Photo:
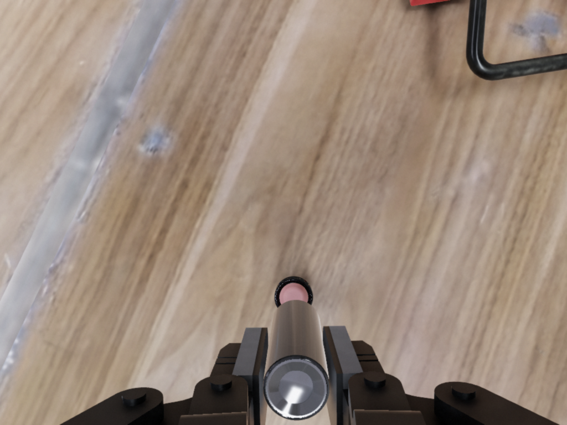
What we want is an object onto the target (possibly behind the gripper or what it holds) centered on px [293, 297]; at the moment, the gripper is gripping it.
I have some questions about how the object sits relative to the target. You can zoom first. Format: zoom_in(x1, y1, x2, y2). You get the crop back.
zoom_in(260, 260, 380, 380)
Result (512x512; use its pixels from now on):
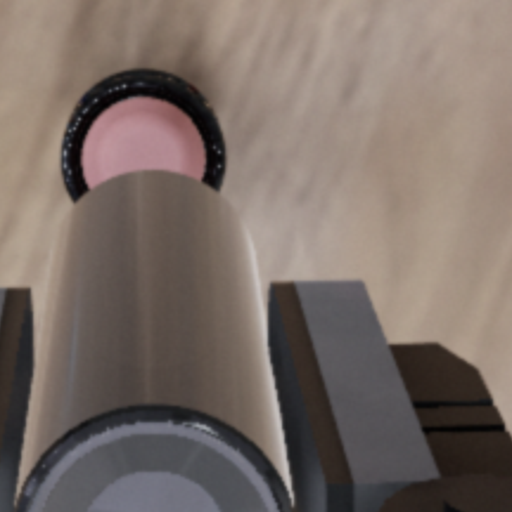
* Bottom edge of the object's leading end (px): [153, 371]
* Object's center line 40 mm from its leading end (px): [154, 446]
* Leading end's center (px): [152, 270]
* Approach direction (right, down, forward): [0.02, 0.15, 0.99]
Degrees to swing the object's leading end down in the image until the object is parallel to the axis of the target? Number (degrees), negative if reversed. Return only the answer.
+13
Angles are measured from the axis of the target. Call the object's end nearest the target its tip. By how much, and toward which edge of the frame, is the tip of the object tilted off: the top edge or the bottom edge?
13° toward the top edge
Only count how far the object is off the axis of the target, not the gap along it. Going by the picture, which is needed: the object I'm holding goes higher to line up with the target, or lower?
higher
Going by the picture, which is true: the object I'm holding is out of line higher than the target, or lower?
lower
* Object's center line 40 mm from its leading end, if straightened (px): [155, 316]
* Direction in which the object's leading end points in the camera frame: [0.02, -0.08, 1.00]
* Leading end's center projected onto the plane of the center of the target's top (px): [152, 266]
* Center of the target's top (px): [143, 160]
